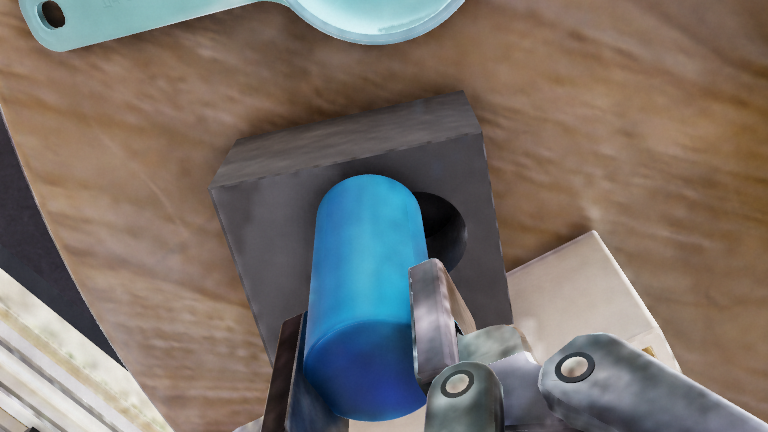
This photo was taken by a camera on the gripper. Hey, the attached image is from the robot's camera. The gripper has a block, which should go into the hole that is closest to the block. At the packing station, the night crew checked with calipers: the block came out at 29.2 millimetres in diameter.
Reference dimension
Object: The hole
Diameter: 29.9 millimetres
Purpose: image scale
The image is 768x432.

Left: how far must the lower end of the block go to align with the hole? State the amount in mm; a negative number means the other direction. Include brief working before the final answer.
Leading end at [369, 219], hole at [415, 239]
Gap along the axis ≈ 2.1 mm
Pushed straight in, it lands at [369, 216]
Its miss has a component of 45.1 px left
Scale that way ≈ 3.51 px/mm
Offset = 45.1 / 3.51 = 12.8 mm
Answer: -12.8
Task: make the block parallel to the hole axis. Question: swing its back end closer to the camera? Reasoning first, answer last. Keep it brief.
If it were straight, the block would be seen about 25° from end-on
It's seen about 32° from end-on
Its back end leans 32 - 25 = 7° farther from the camera, so its leading end points closer to the camera
Answer: Yes
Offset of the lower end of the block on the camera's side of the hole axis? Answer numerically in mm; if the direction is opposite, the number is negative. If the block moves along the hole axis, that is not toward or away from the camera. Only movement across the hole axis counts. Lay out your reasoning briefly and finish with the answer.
Leading end at [369, 219], hole at [415, 239]
Gap along the axis ≈ 2.1 mm
Pushed straight in, it lands at [369, 216]
Its miss has a component of 25.4 px closer to the camera
Scale that way ≈ 3.16 px/mm
Offset = 25.4 / 3.16 = 8.0 mm
Answer: 8.0
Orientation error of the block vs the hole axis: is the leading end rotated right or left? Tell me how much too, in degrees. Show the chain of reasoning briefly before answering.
Leading end at [369, 219]
50 mm back along its center line: [373, 341]
If it were straight, that would be at [366, 319]
The difference has a component of 5.2 px right
At about 4.67 px/mm, that's 5.2 / 4.67 = 1.1 mm
Its back end leans asin(1.1 / 50) = 1° that way, so its leading end points left
Answer: 1 deg left
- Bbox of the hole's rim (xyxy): [363, 191, 467, 284]
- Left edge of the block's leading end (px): [316, 222]
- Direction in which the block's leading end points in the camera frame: [-0.04, -0.52, 0.85]
